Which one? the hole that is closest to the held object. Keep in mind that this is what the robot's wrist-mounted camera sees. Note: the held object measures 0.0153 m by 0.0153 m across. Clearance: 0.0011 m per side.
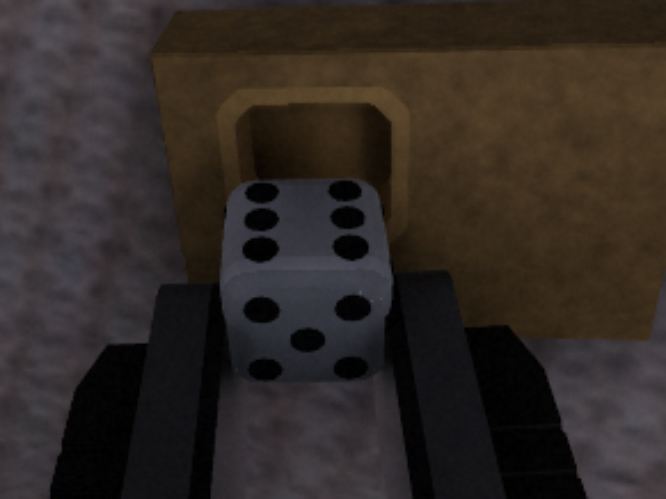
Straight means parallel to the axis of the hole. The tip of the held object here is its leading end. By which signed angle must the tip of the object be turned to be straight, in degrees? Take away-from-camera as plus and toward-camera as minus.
+5°
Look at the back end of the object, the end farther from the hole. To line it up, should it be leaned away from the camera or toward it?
Toward it
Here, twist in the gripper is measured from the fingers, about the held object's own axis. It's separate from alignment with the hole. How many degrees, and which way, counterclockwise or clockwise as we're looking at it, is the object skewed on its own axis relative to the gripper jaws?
2 degrees clockwise
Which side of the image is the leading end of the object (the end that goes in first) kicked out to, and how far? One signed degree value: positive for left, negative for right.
7°
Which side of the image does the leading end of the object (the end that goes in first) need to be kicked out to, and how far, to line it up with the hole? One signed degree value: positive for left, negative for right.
-7°
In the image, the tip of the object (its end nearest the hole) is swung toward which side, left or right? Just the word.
left
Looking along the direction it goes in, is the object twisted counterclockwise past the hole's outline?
No.
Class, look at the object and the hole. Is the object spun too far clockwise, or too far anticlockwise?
clockwise
